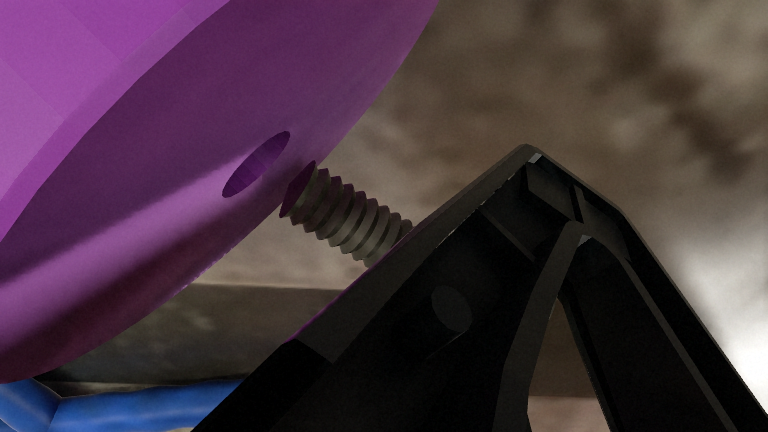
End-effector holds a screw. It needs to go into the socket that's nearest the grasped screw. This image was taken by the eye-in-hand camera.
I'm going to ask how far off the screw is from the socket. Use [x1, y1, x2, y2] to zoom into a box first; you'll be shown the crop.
[180, 100, 410, 330]
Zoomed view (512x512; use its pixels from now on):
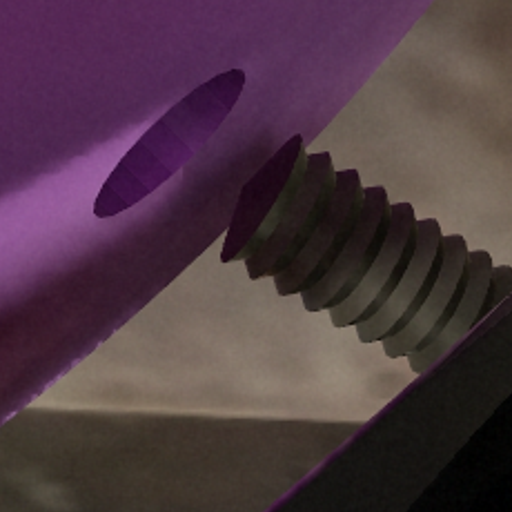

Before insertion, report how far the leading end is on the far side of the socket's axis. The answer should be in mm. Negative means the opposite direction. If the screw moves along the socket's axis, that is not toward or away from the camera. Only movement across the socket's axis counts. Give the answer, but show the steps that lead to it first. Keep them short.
Leading end at (242, 187), socket at (171, 144)
Gap along the axis ≈ 1.5 mm
Pushed straight in, it lands at (215, 160)
Its miss has a component of 42.2 px further from the camera
Scale that way ≈ 6.29 px/mm
Offset = 42.2 / 6.29 = 6.7 mm
So: 6.7

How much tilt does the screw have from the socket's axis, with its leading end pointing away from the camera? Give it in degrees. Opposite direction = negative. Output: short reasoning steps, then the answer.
If it were straight, the screw would be seen about 80° from end-on
It's seen about 99° from end-on
Its rear end leans 99 - 80 = 19° further from the camera, so its leading end points nearer to the camera
So: -19

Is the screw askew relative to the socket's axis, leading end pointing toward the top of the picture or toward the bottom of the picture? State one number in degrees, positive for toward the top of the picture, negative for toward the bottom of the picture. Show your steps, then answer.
Leading end at (242, 187)
10 mm back along its center line: (451, 312)
If it were straight, that would be at (429, 369)
The difference has a component of 58.9 px toward the top of the picture
At about 25.17 px/mm, that's 58.9 / 25.17 = 2.3 mm
Its rear end leans asin(2.3 / 10) = 13° that way, so its leading end points toward the bottom of the picture
So: -13

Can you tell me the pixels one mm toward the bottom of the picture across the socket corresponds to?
30.8
